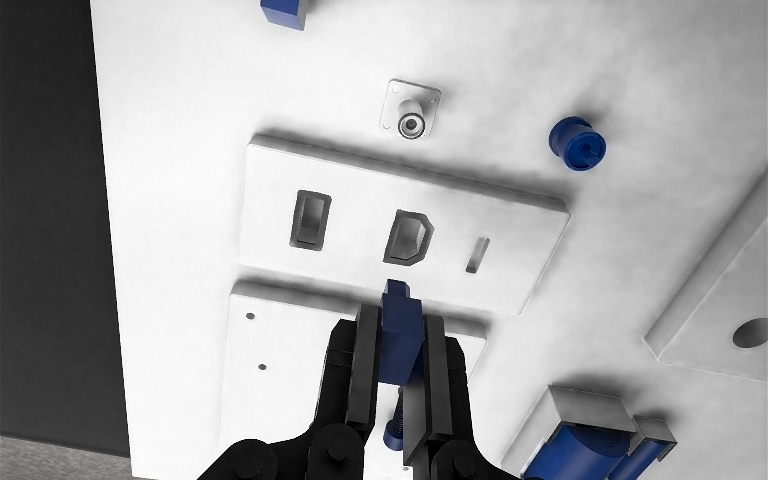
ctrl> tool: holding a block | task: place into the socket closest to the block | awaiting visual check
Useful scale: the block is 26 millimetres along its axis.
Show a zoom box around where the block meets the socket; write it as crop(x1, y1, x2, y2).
crop(260, 200, 460, 400)
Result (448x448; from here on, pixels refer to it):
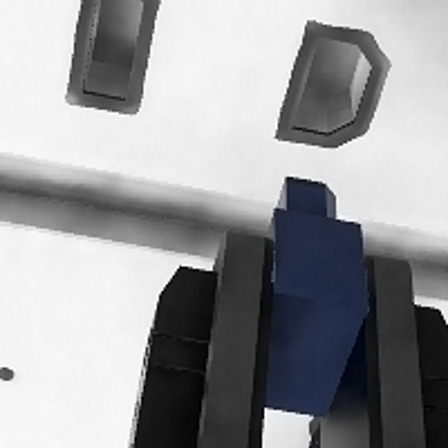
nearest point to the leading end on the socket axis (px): (342, 188)
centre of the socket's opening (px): (333, 90)
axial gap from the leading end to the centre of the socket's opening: 2.64 cm

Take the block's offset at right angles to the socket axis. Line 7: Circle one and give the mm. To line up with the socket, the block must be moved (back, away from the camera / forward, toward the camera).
Forward, toward the camera, 6.0 mm
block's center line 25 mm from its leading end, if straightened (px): (302, 348)
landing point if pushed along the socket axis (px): (296, 123)
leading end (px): (299, 222)

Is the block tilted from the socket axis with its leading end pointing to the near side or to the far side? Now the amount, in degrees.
near side, 1.0°

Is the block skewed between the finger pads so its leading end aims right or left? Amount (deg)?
right, 0.2°
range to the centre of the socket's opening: 17.3 cm
